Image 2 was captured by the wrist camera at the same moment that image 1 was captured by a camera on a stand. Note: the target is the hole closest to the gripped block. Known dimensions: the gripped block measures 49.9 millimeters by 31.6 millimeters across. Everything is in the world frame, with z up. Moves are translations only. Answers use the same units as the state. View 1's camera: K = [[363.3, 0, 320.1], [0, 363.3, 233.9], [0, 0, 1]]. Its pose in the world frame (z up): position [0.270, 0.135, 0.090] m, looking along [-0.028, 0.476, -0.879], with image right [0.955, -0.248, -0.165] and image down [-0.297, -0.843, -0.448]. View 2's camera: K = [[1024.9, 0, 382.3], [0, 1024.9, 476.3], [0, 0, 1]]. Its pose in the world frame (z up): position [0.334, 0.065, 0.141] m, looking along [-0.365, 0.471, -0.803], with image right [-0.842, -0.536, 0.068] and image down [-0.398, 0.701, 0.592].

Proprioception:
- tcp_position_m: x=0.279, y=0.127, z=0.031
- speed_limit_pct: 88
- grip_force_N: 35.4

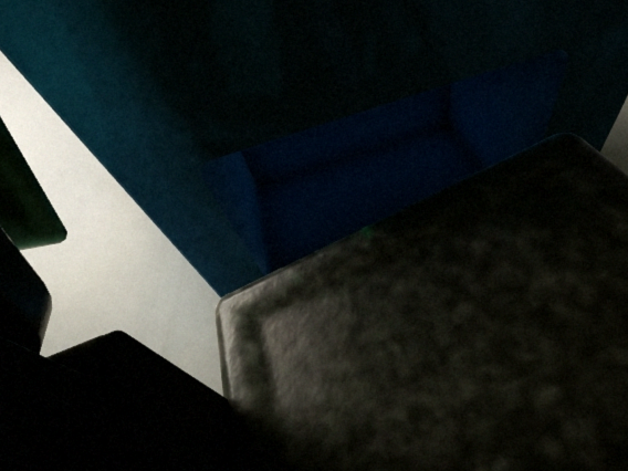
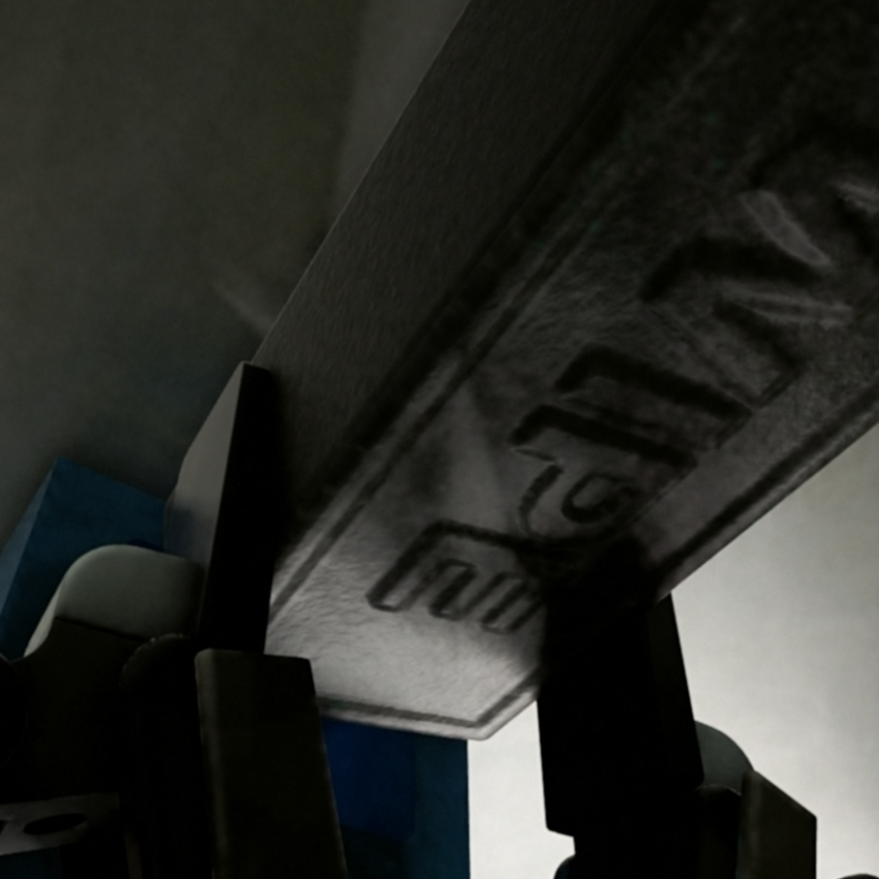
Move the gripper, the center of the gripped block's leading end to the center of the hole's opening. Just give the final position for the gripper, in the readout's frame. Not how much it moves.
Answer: x=0.281, y=0.139, z=0.034
